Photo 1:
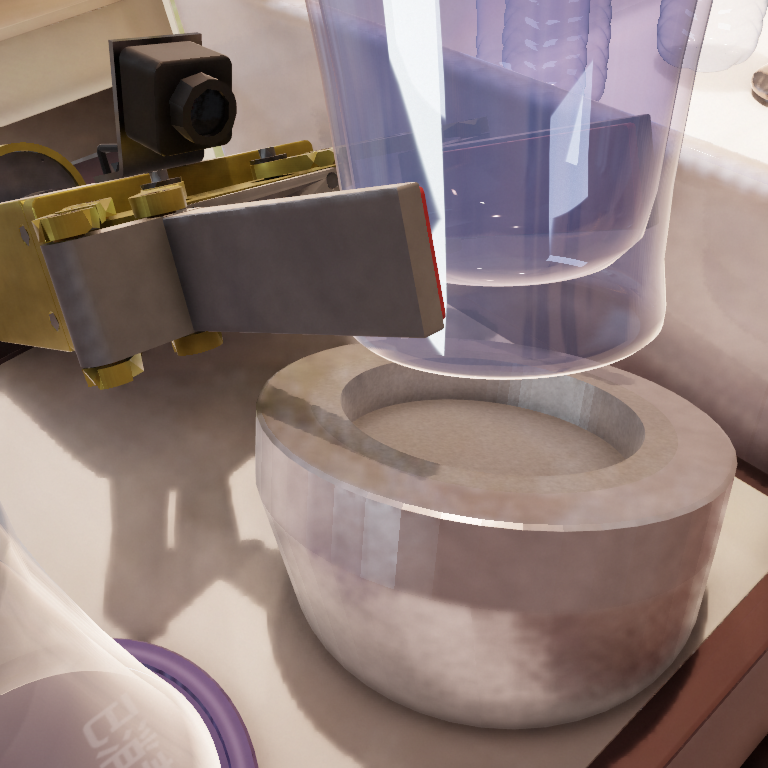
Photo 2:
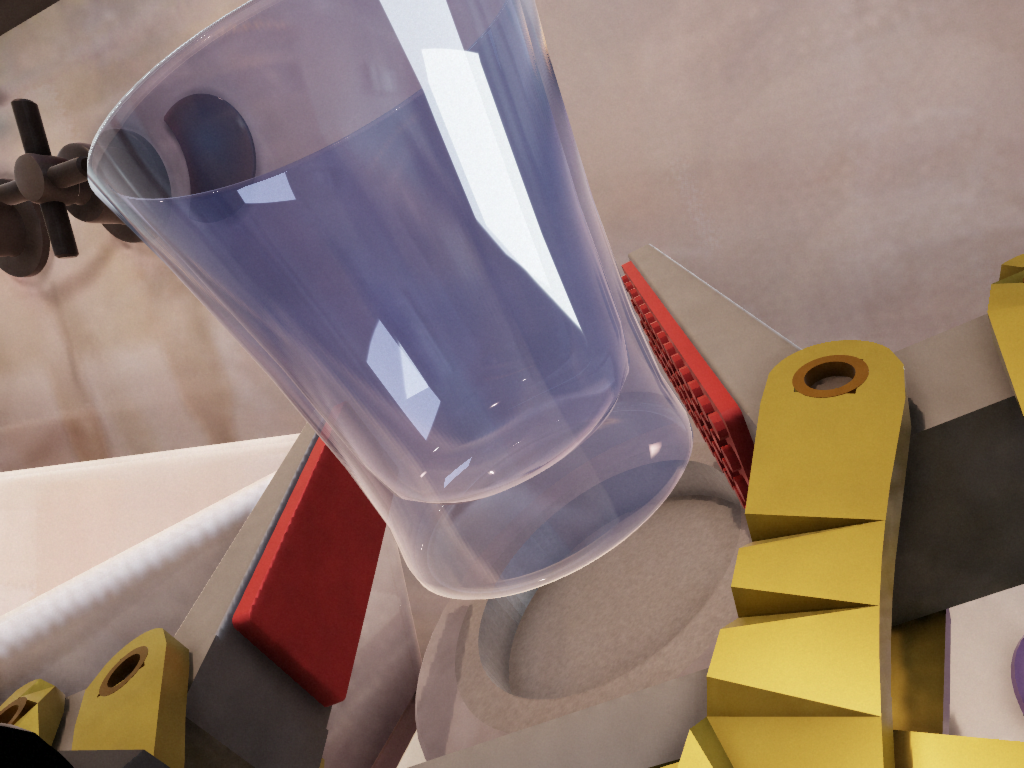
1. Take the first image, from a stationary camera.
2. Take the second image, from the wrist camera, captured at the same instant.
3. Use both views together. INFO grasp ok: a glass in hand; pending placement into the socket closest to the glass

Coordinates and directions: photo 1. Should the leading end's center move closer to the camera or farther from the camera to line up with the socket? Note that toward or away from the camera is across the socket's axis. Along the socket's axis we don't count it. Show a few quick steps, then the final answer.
Photo 1: leading end at (501, 318), socket at (490, 406)
Photo 2: leading end at (548, 489), socket at (598, 560)
Let g be the gap along the axis, d the offset away from photo 1's camera, and s the offset to the right in photo 1
s ≈ 0.0 mm
In photo 1 it looks 18.0 mm out along the axis: 0.93 g + 0.36 d = 18.0
In photo 2 it looks 0.8 mm across the axis (right is positive): -0.96 d - 0.27 s = 0.8
Solving: g = 19.7 mm, d = -0.8 mm
Answer: Farther
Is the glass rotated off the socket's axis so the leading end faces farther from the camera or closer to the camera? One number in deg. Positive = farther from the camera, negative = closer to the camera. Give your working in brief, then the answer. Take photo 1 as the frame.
If it were straight, the glass would be seen about 75° from end-on
It's seen about 69° from end-on
Its back end leans 75 - 69 = 6° closer to the camera, so its leading end points farther from the camera
Answer: 6
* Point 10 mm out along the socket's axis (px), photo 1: (495, 362)
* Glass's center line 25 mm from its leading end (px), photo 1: (502, 195)
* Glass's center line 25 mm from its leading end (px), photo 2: (490, 387)
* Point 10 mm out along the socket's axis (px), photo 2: (571, 526)
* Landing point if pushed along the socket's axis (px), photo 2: (601, 557)
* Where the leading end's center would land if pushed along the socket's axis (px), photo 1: (490, 407)
